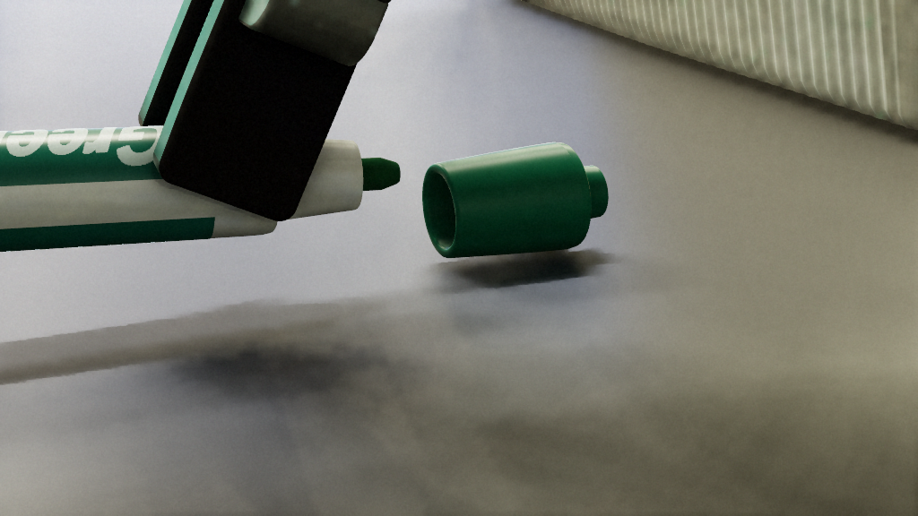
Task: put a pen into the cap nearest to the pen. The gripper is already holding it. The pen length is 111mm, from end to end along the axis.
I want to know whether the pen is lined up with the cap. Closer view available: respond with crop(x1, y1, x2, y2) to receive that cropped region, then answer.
crop(230, 0, 530, 300)
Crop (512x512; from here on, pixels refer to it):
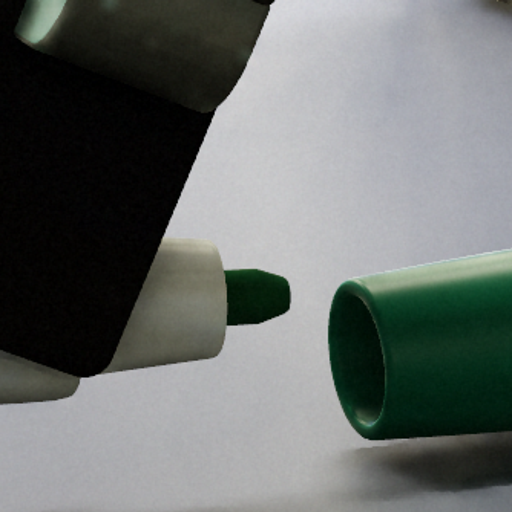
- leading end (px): (288, 294)
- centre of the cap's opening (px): (358, 359)
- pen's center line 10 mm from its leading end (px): (183, 299)
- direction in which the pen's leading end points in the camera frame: [0.96, -0.06, 0.28]
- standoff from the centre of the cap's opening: 8 mm
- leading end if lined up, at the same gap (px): (276, 371)
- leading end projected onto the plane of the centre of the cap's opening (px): (371, 283)

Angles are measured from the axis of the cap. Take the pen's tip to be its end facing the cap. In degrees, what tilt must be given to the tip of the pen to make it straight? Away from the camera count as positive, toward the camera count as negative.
+4°

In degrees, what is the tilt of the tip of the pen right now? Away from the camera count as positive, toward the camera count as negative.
-4°

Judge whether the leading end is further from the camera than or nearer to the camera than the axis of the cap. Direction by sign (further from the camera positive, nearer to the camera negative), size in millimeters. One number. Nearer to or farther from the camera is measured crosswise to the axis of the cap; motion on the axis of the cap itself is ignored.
-6

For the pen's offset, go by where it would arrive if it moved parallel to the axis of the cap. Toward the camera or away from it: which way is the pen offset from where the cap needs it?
Toward

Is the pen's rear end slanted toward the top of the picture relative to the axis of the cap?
yes

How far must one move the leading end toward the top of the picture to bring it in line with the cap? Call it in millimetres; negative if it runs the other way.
-7

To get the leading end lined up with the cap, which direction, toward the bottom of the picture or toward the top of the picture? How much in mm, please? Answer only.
down, 7 mm
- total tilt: 7°
